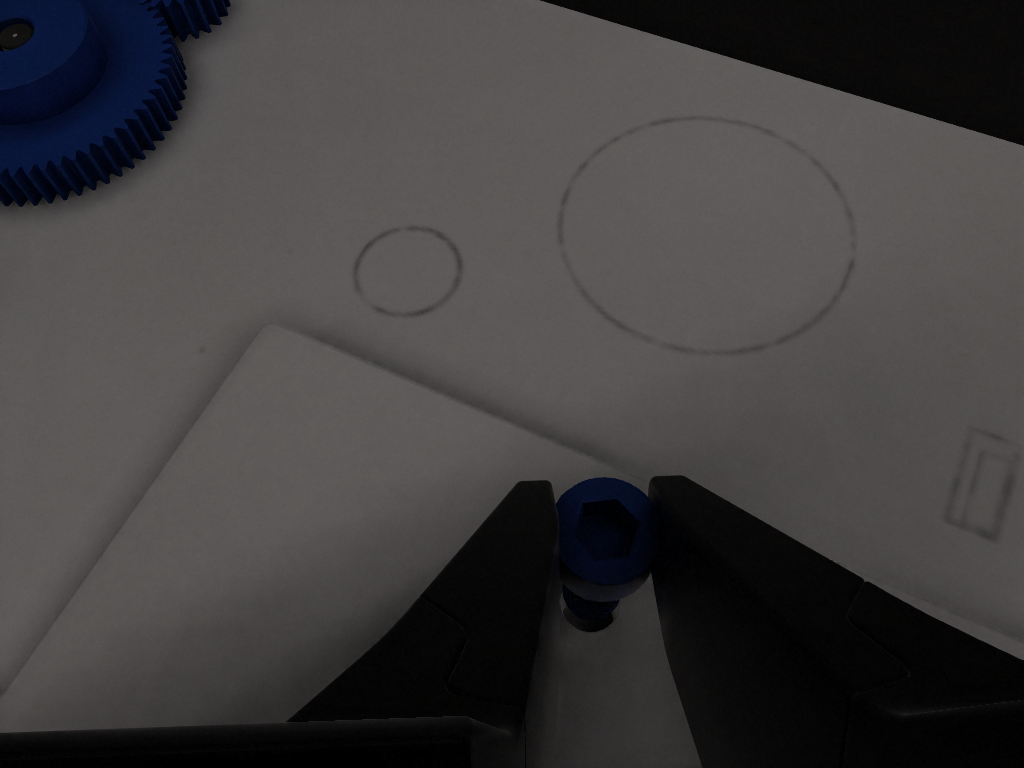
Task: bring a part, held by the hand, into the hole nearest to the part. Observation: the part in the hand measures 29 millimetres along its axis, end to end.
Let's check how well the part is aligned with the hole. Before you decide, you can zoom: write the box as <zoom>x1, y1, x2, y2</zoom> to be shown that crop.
<zoom>510, 500, 690, 680</zoom>
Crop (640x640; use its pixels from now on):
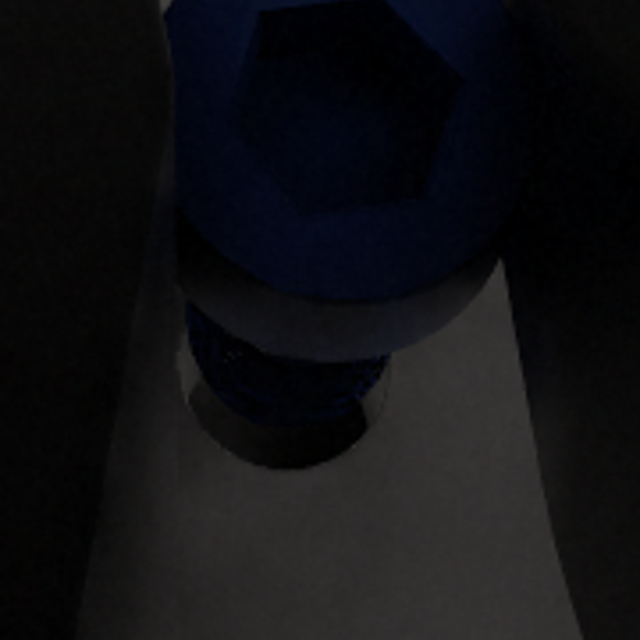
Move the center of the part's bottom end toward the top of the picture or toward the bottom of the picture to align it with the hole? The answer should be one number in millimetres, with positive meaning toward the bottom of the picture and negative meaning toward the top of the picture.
-1.5
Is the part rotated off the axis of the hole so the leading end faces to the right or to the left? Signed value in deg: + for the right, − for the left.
-2
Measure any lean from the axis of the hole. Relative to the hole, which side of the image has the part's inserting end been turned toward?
Left
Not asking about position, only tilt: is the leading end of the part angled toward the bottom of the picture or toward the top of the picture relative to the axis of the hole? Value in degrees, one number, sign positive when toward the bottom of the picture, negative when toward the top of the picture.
-1
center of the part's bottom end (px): [288, 323]
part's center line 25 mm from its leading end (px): [334, 134]
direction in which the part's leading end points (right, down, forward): [0.02, 0.46, 0.89]
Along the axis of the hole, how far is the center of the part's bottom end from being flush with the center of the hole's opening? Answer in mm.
Can't tell exactly when looking along the axis: probably 0 to 15 mm. A side view would help.
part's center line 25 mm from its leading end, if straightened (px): [312, 126]
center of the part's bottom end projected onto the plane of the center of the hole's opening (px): [278, 399]
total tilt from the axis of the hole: 2°
